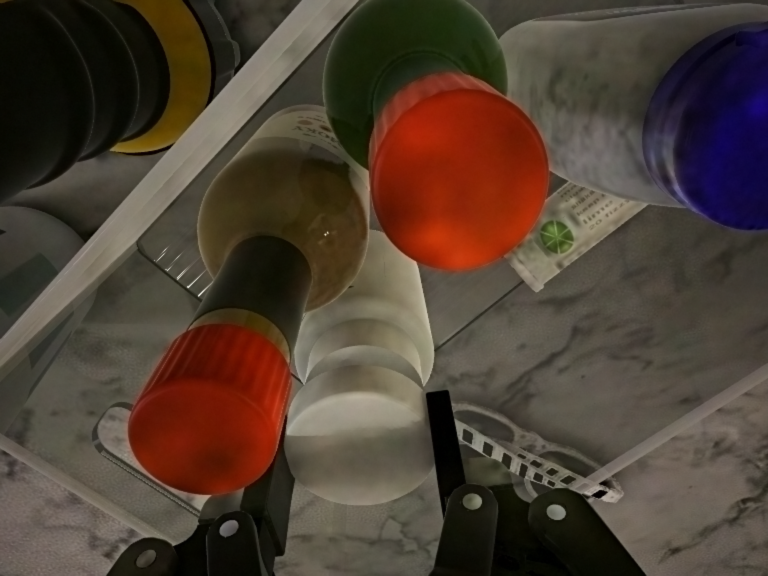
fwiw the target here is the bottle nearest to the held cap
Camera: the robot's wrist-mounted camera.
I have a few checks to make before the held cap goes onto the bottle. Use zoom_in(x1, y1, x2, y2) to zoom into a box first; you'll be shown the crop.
zoom_in(250, 300, 500, 550)
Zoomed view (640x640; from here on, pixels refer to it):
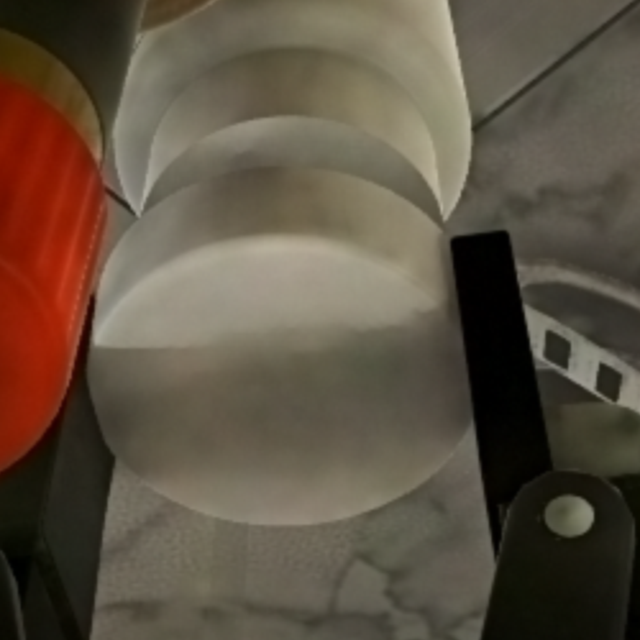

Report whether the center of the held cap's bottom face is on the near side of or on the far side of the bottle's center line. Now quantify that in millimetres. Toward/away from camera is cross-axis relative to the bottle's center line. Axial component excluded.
2.4 mm to the far side

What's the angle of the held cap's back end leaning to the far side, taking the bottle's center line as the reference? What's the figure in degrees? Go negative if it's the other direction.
3

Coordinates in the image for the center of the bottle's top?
(291, 248)

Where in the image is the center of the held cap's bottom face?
(285, 313)

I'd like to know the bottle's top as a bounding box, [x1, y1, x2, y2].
[136, 117, 446, 368]

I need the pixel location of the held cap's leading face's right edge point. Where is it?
(471, 315)

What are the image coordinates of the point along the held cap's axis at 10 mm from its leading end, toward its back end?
(283, 371)

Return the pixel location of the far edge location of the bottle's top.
(288, 368)

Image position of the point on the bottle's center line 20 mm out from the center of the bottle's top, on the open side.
(289, 350)

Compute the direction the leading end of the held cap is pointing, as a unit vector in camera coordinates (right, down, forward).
[-0.02, -0.48, 0.88]

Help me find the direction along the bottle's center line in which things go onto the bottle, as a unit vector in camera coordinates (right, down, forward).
[-0.02, -0.44, 0.90]

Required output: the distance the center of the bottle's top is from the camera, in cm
19.4 cm

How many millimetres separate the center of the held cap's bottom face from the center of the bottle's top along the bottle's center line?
10.3 mm

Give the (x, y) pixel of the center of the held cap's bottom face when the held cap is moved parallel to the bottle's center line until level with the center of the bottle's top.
(286, 262)

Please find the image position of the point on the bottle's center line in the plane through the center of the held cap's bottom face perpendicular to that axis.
(290, 298)

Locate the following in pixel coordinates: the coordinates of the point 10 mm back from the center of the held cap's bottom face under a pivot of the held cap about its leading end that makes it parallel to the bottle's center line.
(283, 368)
